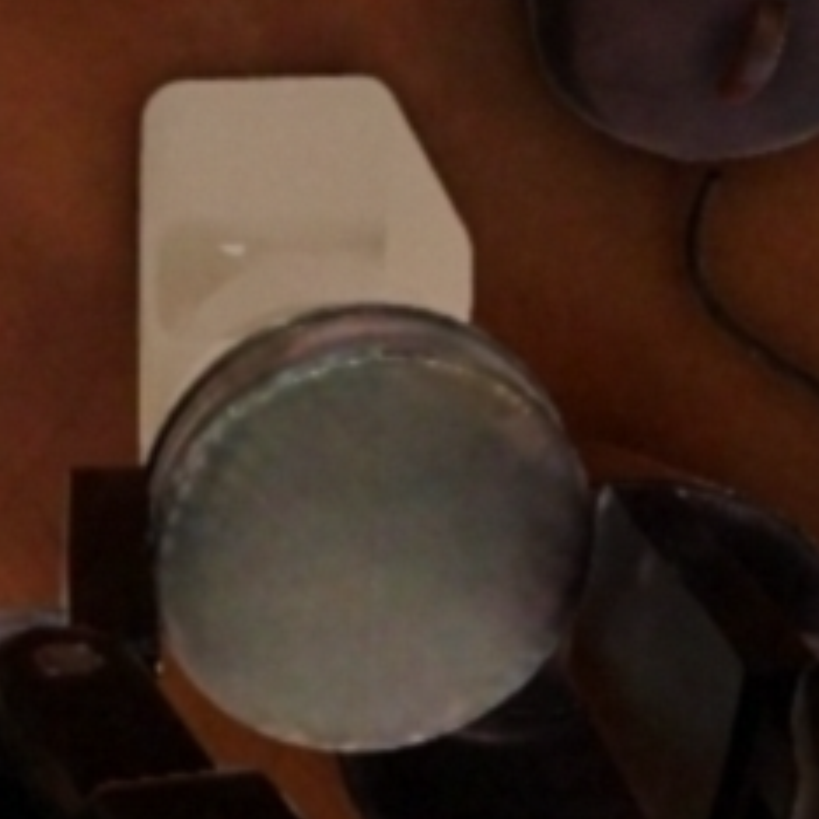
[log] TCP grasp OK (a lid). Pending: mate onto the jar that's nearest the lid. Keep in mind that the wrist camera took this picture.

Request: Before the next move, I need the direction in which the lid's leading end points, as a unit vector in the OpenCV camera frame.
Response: [-0.01, -0.43, 0.90]
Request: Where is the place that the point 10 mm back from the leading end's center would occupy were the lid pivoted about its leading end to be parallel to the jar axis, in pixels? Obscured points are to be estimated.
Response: (364,562)
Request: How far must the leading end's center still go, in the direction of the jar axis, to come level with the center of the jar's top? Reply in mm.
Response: 31.7 mm
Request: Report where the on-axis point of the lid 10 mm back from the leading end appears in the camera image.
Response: (369,556)
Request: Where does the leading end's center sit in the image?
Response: (352,512)
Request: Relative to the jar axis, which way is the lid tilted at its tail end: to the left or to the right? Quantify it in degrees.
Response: Right, 3.6°
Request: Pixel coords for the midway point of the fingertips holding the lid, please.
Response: (354,553)
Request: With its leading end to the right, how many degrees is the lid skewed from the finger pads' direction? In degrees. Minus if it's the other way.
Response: -0.4
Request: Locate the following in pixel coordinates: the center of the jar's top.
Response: (318,452)
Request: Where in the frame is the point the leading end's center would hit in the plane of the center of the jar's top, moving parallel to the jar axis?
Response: (321,385)
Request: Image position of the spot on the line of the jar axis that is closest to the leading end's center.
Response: (348,587)
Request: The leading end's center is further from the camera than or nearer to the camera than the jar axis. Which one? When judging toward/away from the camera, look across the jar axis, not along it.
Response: Nearer
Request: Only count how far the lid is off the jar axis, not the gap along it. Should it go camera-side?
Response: No.
